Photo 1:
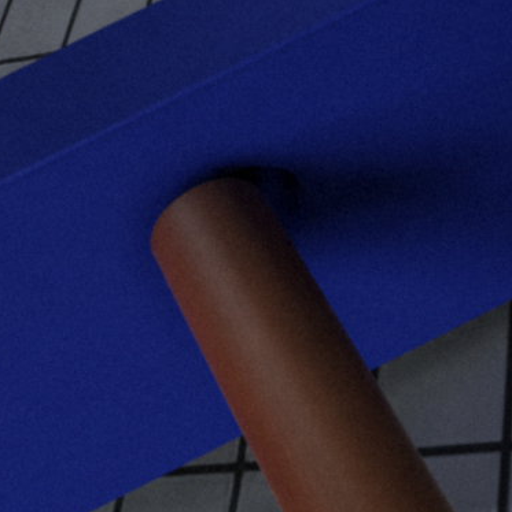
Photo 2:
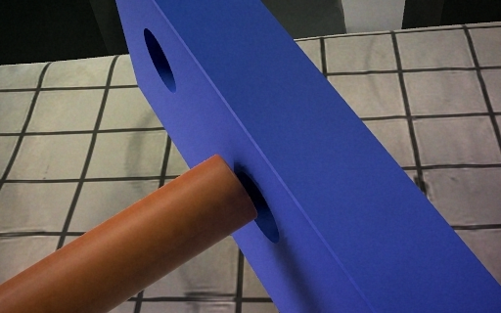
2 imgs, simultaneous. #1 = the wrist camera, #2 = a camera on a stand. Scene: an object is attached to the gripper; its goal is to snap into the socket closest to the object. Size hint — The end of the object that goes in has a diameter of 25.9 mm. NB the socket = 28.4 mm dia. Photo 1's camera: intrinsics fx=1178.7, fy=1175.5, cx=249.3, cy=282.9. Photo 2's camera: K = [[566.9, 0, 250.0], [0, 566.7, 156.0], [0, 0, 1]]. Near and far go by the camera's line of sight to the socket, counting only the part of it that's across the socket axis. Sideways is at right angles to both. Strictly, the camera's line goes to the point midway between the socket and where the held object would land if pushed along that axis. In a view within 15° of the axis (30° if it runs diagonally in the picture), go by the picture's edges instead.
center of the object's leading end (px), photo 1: [207, 222]
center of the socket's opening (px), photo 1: [246, 220]
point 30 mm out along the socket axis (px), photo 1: [298, 311]
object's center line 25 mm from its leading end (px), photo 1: [255, 309]
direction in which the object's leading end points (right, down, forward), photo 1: [-0.40, -0.71, 0.58]
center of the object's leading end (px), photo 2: [238, 184]
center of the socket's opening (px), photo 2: [257, 207]
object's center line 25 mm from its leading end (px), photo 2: [175, 223]
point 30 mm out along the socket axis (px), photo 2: [180, 248]
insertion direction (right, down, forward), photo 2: [0.86, -0.44, 0.27]
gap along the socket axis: 3.0 mm
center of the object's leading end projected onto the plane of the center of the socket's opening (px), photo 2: [245, 180]
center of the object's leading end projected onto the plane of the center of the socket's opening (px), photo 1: [202, 214]
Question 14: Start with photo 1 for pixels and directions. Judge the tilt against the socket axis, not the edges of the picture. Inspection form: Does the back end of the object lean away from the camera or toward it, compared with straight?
The back end leans 8° away from the camera.
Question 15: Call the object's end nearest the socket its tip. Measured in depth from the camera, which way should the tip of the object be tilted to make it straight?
Away from the camera
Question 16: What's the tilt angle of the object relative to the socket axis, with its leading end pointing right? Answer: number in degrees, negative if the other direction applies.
-1
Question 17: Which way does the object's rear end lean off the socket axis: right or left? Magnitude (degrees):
right, 1°
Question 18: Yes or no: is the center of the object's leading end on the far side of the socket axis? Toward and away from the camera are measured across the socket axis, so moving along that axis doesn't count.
no
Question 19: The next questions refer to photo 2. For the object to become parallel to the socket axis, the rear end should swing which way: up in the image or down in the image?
up
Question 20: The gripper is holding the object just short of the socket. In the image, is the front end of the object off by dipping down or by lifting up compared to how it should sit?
up
